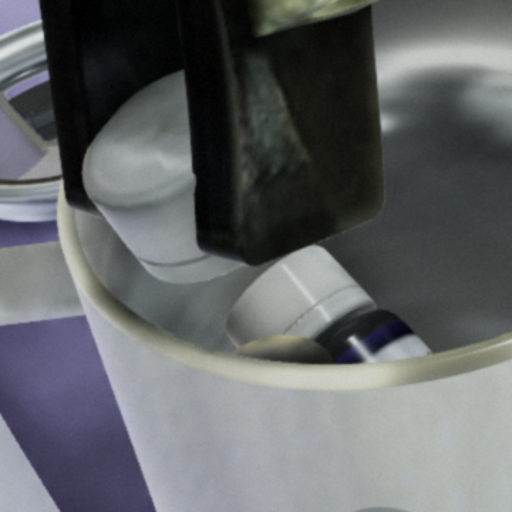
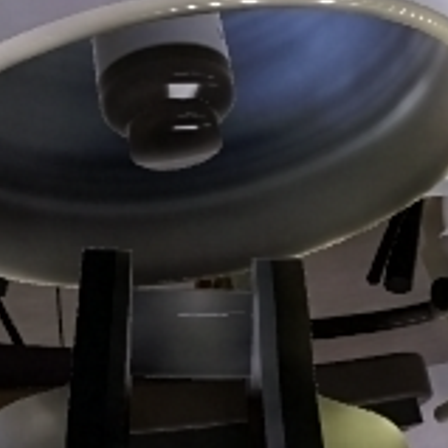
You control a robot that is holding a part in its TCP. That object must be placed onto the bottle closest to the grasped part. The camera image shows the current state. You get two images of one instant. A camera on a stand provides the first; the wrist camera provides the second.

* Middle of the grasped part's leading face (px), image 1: (221, 211)
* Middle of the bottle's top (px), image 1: (272, 380)
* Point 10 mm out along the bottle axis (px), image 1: (257, 322)
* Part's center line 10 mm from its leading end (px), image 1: (177, 152)
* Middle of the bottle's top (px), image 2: (176, 148)
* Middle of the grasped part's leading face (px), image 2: (192, 293)
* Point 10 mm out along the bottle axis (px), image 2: (185, 201)
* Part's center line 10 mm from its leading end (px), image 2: (191, 355)
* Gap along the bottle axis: 26 mm
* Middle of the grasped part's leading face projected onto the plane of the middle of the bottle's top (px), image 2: (167, 149)
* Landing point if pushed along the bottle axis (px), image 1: (265, 374)
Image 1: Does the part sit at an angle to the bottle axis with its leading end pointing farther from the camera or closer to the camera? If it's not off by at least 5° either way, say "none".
none
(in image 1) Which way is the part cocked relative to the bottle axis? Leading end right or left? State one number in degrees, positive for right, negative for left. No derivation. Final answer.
17
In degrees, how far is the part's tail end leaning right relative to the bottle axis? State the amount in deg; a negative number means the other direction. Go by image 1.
-17
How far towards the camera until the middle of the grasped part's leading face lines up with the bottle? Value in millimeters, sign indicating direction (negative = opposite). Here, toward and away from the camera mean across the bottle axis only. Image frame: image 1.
1
